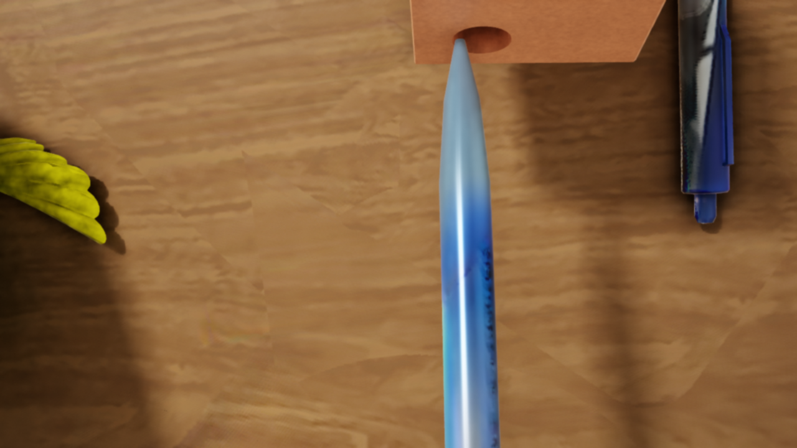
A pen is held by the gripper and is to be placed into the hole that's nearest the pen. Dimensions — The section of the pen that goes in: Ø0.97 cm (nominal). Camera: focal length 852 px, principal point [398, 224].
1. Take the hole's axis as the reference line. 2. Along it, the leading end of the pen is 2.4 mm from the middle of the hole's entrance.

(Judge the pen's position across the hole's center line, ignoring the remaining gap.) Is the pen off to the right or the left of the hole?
It's off to the left.

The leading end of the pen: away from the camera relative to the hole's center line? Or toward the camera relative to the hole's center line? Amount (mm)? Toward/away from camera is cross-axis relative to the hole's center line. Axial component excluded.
Toward, 5.0 mm
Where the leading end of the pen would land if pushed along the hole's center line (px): [459, 29]
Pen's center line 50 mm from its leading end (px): [467, 287]
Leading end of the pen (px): [460, 40]
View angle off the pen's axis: 63 degrees

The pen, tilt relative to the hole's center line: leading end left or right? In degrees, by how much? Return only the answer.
Left, 1 degree

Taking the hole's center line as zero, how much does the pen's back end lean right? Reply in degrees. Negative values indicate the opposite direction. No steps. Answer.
1
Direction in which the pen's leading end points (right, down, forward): [-0.01, -0.97, 0.26]
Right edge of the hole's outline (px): [511, 39]
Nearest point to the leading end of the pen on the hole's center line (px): [481, 51]
